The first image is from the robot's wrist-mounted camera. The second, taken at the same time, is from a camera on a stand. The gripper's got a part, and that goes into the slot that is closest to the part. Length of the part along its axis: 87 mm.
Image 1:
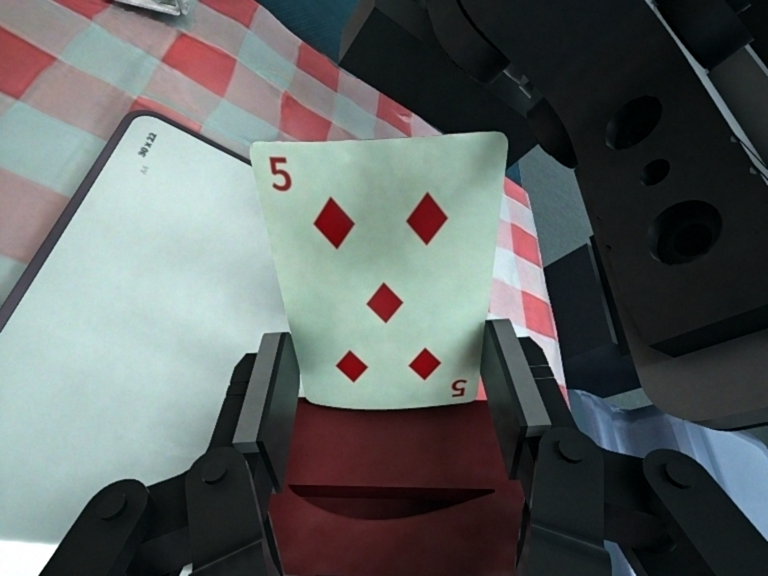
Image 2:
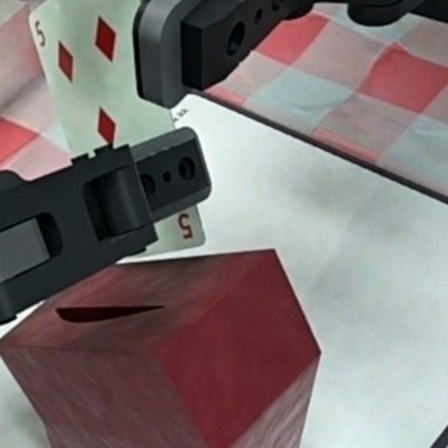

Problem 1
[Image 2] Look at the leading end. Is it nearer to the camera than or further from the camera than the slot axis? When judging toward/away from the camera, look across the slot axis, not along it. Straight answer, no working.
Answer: further
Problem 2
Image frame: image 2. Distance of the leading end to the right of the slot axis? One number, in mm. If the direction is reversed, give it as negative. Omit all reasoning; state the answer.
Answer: 24
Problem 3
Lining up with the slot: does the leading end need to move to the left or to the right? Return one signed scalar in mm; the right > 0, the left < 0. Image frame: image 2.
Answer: -24
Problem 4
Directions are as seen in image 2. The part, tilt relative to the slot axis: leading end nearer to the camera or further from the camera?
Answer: nearer
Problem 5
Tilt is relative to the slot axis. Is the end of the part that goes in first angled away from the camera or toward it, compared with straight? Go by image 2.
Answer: toward
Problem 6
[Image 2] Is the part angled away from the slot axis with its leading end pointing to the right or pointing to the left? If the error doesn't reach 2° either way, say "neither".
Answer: left
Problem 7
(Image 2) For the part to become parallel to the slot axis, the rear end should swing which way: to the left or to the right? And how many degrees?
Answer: left, 12°
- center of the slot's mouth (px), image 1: [390, 503]
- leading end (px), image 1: [390, 405]
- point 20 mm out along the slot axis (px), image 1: [389, 484]
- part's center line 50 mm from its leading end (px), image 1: [383, 279]
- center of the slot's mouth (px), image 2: [96, 314]
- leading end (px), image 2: [147, 255]
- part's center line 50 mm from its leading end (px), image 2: [103, 105]
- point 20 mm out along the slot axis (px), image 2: [66, 263]
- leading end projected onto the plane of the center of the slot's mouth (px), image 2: [153, 265]
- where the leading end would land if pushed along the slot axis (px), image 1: [390, 409]
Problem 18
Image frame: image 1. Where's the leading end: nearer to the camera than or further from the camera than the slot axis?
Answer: further
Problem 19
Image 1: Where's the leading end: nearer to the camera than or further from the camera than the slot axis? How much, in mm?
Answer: further, 29 mm
